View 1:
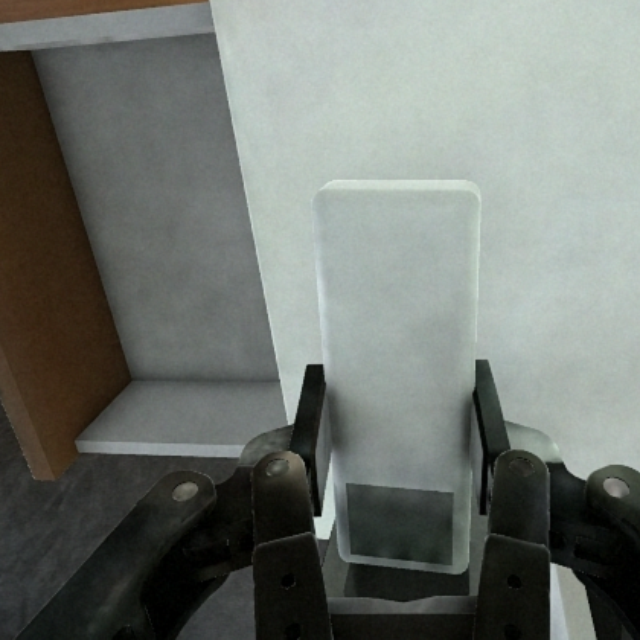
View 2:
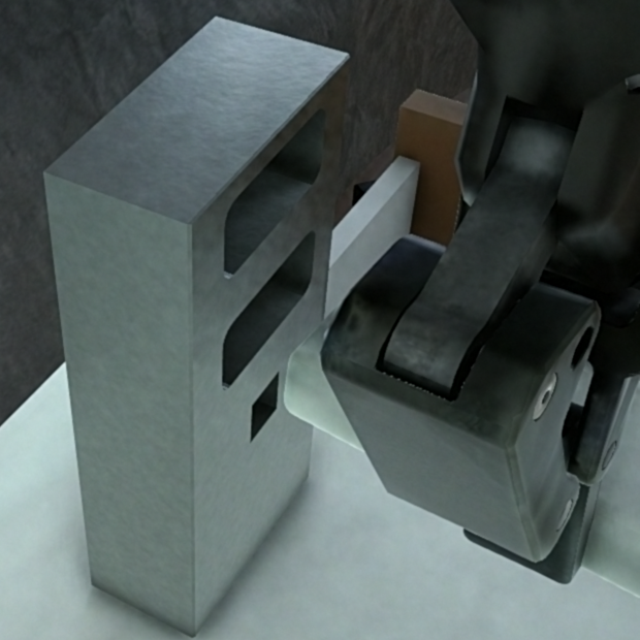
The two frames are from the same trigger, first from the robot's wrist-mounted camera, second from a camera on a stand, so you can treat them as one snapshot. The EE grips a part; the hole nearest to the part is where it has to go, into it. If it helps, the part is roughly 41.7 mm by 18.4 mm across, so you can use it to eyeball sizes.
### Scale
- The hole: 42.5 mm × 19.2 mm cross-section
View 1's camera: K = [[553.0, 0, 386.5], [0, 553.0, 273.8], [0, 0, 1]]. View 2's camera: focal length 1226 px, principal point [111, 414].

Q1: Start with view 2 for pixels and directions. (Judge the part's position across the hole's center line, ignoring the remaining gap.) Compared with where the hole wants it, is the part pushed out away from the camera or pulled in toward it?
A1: Pulled in

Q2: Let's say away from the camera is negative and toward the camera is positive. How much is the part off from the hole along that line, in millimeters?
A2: +1.8 mm

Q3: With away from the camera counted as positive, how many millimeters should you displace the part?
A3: 1.8 mm

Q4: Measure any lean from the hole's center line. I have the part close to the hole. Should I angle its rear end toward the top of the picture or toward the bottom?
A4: Top

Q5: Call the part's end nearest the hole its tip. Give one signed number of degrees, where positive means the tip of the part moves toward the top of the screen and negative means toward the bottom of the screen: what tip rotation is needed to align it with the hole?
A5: -5
